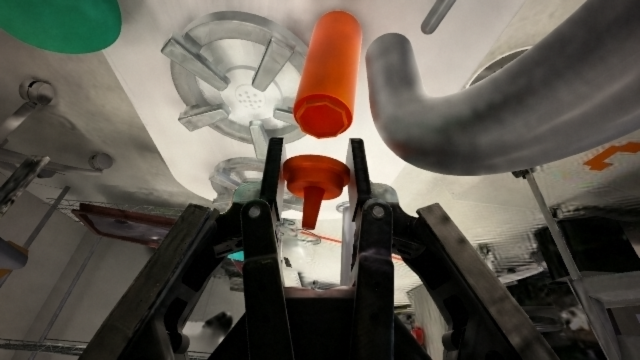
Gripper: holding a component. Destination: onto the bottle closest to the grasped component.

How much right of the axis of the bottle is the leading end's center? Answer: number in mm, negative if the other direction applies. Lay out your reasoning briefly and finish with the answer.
Leading end at [316, 169], bottle at [321, 122]
Gap along the axis ≈ 31.5 mm
Pushed straight on, it lands at [321, 125]
Its miss has a component of 0.1 px left
Scale that way ≈ 1.74 px/mm
Offset = 0.1 / 1.74 = 0.1 mm
=> -0.1
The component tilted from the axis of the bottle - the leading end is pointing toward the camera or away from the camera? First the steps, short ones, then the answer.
If it were straight, the component would be seen about 55° from end-on
It's seen about 64° from end-on
Its tail end leans 64 - 55 = 9° away from the camera, so its leading end points toward the camera
=> toward
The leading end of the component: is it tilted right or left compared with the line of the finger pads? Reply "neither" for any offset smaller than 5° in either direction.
neither
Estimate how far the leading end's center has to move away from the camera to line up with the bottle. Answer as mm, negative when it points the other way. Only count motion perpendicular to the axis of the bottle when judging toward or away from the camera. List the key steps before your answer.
Leading end at [316, 169], bottle at [321, 122]
Gap along the axis ≈ 31.5 mm
Pushed straight on, it lands at [321, 125]
Its miss has a component of 3.3 px away from the camera
Scale that way ≈ 1.25 px/mm
Offset = 3.3 / 1.25 = 2.6 mm
=> -2.6
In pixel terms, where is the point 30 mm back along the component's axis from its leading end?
[311, 227]
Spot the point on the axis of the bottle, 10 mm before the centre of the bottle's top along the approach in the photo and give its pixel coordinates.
[320, 135]
